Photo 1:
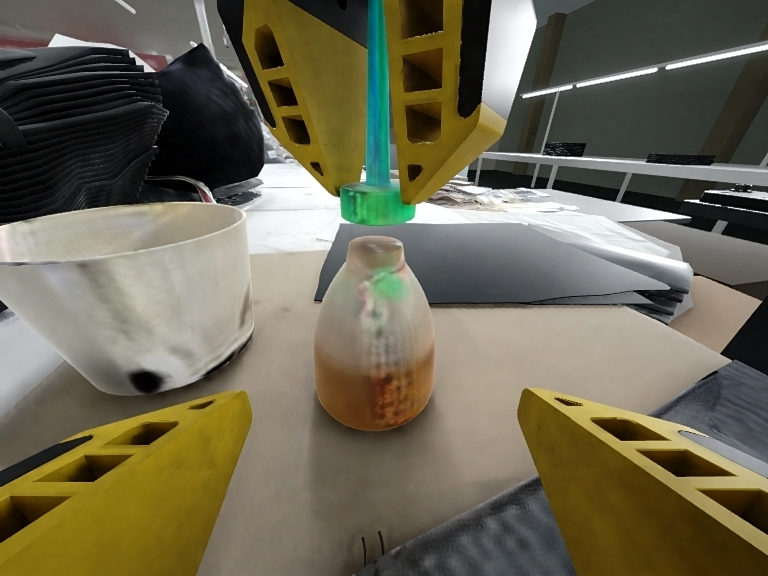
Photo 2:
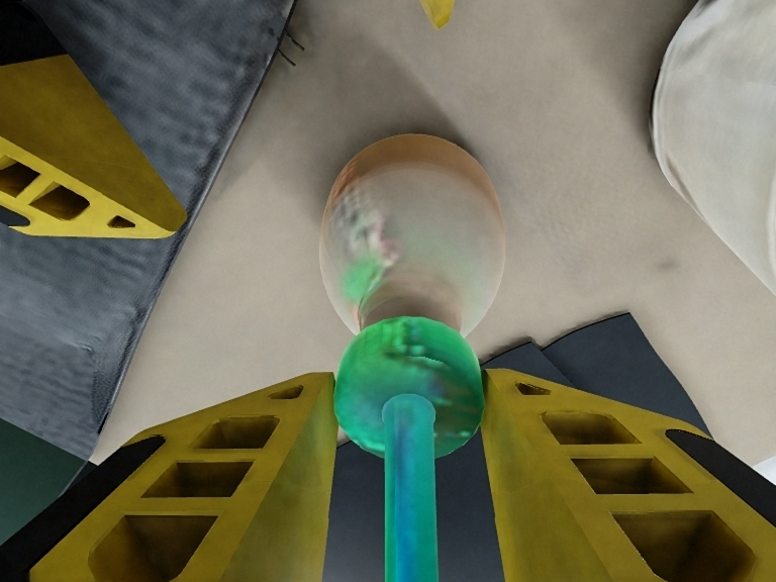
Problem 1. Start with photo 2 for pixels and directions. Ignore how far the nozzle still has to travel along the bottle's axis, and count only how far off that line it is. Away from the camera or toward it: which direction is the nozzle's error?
Away from the camera.
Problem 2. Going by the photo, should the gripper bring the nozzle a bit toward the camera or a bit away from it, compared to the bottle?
A bit toward the camera, 1.6 mm.
